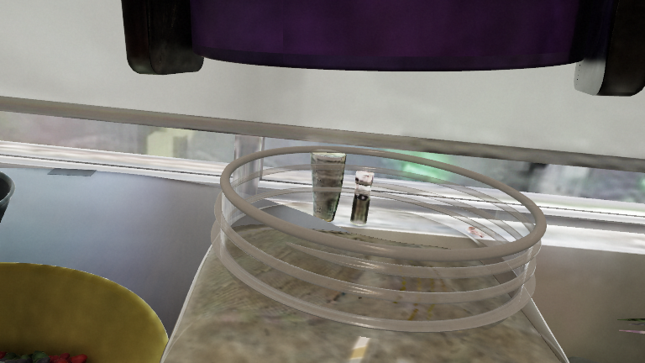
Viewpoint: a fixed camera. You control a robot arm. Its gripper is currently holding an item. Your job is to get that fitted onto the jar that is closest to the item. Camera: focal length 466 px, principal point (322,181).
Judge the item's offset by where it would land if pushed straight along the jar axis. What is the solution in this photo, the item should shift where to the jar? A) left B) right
B
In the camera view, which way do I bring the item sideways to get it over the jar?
To the right
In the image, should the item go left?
No
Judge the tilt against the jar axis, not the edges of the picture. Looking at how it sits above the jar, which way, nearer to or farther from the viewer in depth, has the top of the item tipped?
Toward the viewer
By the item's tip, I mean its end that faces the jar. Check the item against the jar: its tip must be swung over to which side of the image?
Left
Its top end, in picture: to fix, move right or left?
right
